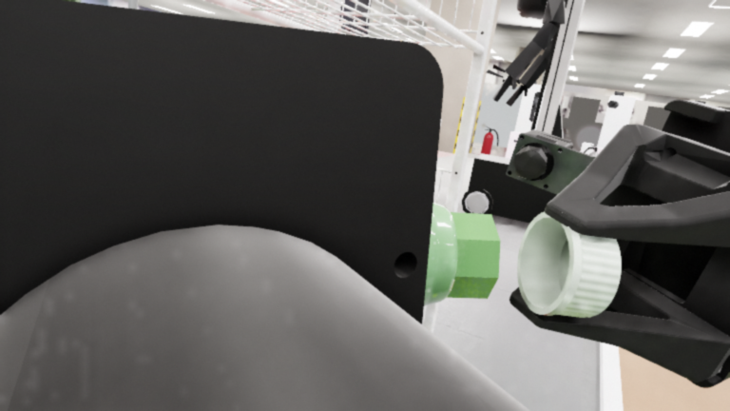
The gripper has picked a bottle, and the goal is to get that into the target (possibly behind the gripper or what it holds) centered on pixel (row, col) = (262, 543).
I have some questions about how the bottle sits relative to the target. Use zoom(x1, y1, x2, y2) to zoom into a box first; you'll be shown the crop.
zoom(420, 150, 620, 350)
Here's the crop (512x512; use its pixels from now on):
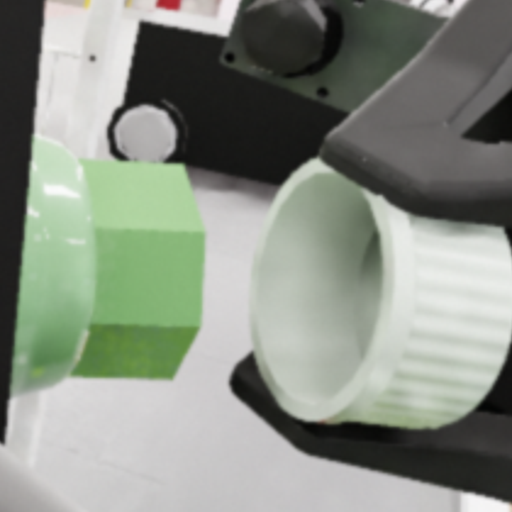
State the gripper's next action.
Swing the bottle's rear end 5° up in the image, pivoting on its leading end. Then guide it straight in.
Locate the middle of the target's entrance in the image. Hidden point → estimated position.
(315, 286)
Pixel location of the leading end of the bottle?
(161, 267)
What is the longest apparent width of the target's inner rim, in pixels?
233 px
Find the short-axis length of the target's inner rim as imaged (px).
126 px
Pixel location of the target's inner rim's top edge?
(326, 170)
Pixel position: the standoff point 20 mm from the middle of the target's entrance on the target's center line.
(160, 267)
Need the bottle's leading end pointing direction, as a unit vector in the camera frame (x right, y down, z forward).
[0.99, 0.05, 0.12]
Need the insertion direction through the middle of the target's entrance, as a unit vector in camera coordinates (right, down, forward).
[0.98, 0.13, 0.14]
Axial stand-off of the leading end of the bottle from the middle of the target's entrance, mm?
20 mm
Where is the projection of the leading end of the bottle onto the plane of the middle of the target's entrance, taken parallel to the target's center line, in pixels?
(313, 286)
